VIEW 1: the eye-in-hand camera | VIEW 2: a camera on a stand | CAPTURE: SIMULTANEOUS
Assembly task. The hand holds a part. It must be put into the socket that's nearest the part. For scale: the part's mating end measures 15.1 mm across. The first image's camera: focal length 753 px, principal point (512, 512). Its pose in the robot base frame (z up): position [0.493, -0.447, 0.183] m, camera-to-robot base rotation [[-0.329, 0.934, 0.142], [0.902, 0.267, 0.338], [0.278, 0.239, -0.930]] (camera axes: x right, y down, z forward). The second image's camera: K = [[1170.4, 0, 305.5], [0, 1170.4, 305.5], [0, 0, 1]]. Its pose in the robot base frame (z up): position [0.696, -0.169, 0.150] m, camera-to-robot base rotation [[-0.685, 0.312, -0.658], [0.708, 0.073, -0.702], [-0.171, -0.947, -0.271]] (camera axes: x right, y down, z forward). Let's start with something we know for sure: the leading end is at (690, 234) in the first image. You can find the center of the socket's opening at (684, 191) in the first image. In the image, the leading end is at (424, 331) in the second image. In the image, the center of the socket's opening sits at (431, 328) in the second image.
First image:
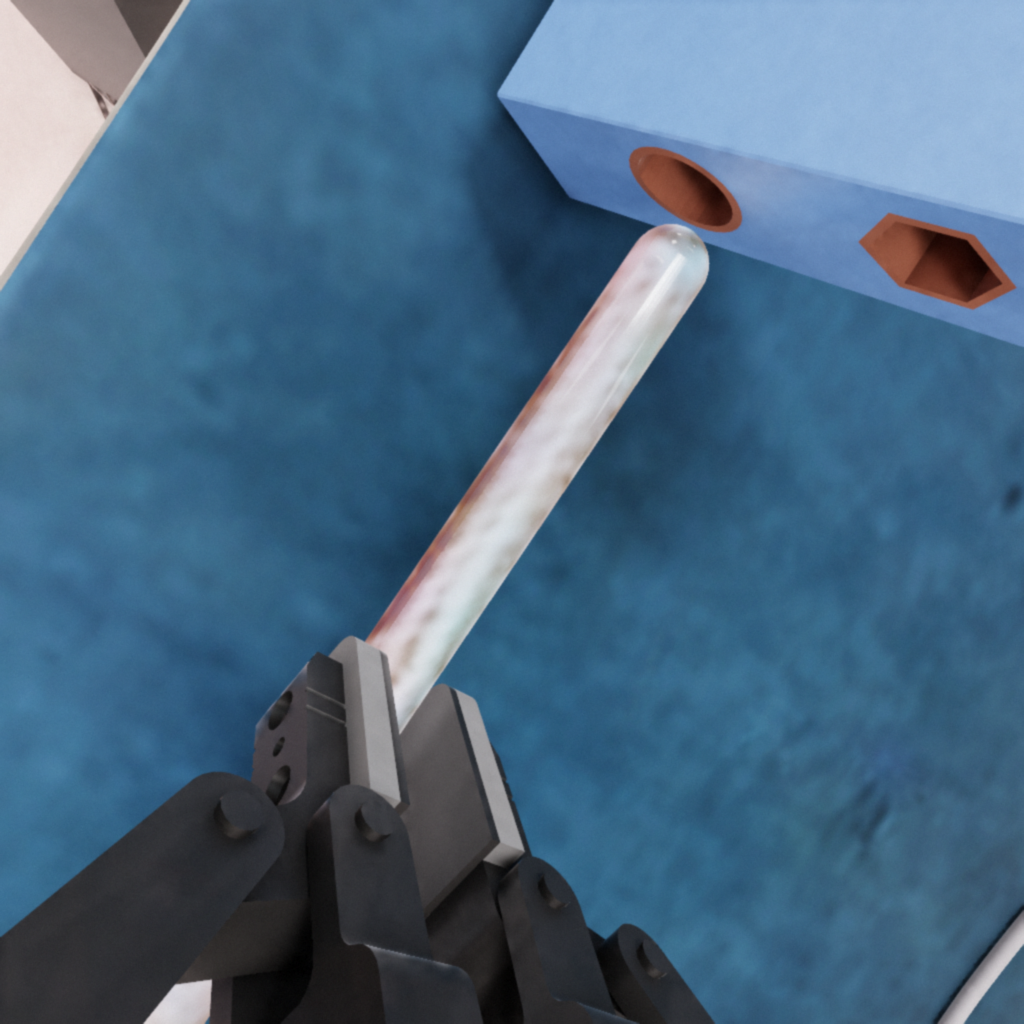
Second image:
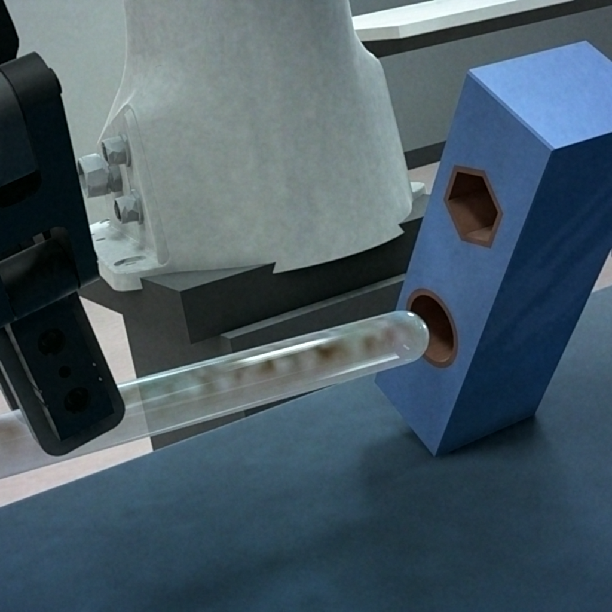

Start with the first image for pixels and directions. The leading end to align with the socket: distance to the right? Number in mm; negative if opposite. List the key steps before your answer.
Leading end at (690, 234), socket at (684, 191)
Gap along the axis ≈ 6.1 mm
Pushed straight in, it lands at (707, 206)
Its miss has a component of 27.5 px to the right
Scale that way ≈ 5.26 px/mm
Offset = 27.5 / 5.26 = 5.2 mm
=> -5.2
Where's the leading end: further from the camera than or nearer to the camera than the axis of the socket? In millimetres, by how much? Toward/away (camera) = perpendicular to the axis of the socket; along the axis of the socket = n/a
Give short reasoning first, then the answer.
The first image: leading end at (690, 234), socket at (684, 191)
The second image: leading end at (424, 331), socket at (431, 328)
Let g be the gap along the axis, d the offset away from the first image's camera, and s the offset to the right in the first image
s ≈ 5.2 mm
In the first image it looks 5.5 mm out along the axis: 0.92 g + 0.38 d - 0.01 s = 5.5
In the second image it looks 0.0 mm across the axis (down is positive): 1.0 d + 0.02 s = 0.0
Solving: g = 6.1 mm, d = -0.1 mm
=> 0.1 mm nearer
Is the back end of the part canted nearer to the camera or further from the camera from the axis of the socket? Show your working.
If it were straight, the part would be seen about 70° from end-on
It's seen about 65° from end-on
Its back end leans 70 - 65 = 5° nearer to the camera, so its leading end points further from the camera
=> nearer
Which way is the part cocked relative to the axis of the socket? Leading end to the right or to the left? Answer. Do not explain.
right
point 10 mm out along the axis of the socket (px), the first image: (655, 237)
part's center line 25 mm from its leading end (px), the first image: (616, 341)
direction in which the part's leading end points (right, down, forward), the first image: [0.56, -0.83, 0.02]
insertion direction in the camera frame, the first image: [0.54, -0.84, -0.06]
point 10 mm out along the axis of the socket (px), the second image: (404, 338)
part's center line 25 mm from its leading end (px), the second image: (350, 351)
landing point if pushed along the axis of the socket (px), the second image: (440, 325)
